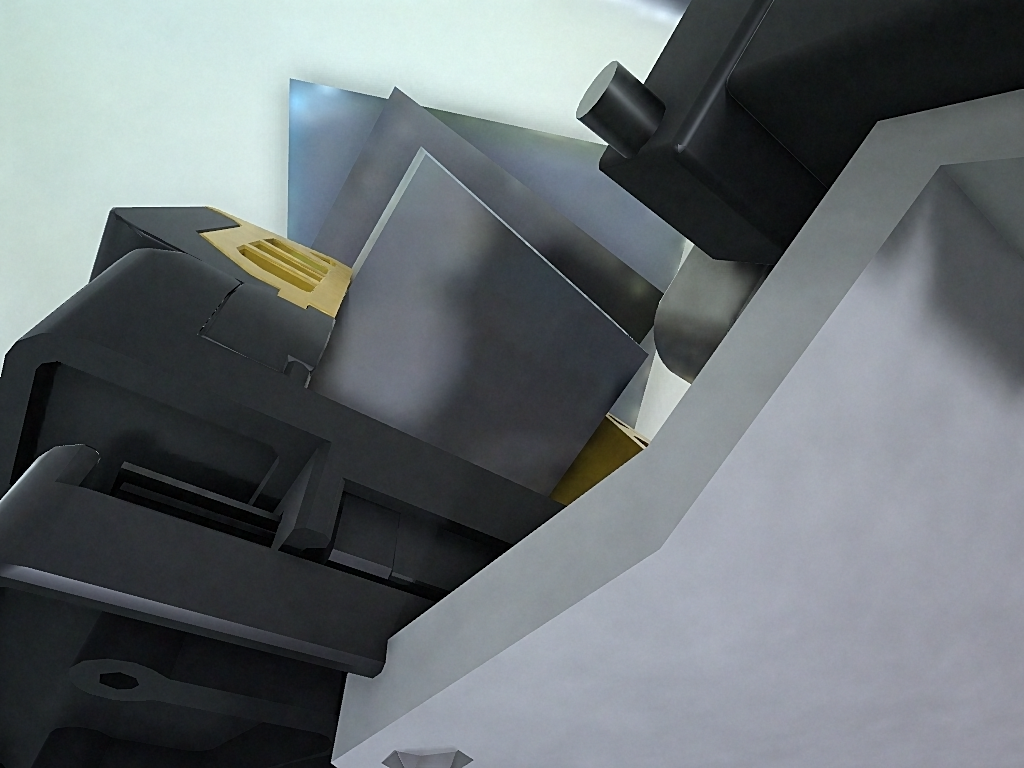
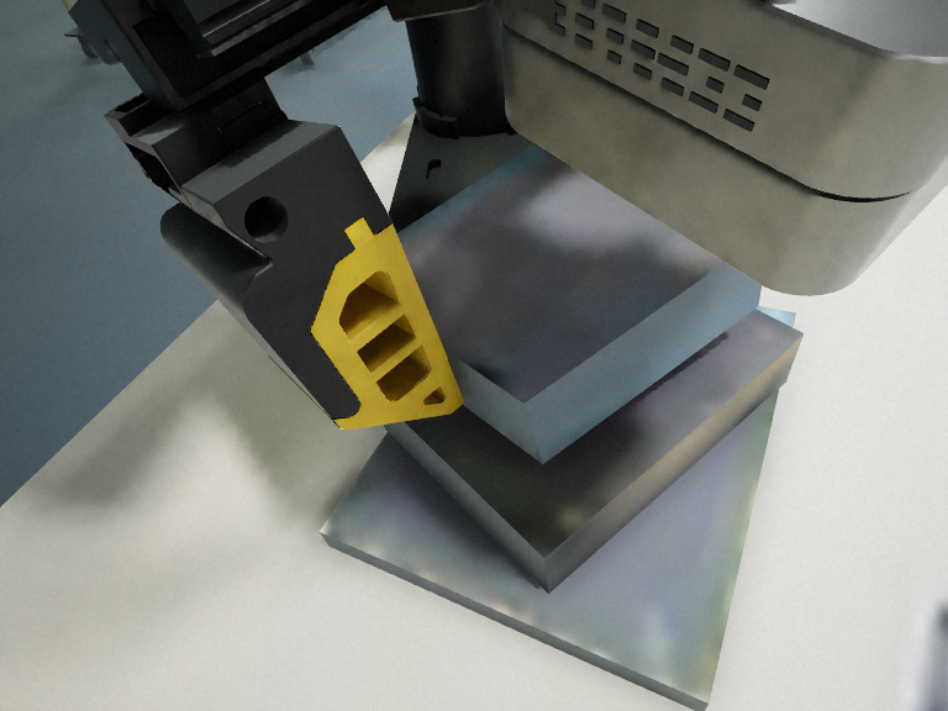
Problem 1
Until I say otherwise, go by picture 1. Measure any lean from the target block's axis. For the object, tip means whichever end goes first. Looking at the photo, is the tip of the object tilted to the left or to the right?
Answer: To the left.
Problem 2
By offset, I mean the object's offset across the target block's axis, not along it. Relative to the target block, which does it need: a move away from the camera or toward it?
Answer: toward
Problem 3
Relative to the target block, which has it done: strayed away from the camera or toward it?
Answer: away
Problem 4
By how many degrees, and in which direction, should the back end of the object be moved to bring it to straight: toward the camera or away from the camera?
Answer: 6°, toward the camera
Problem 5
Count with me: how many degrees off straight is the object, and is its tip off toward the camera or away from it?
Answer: 6 degrees, toward the camera.
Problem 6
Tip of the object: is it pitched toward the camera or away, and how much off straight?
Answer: Toward, 6°
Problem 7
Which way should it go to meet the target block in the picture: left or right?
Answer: Right
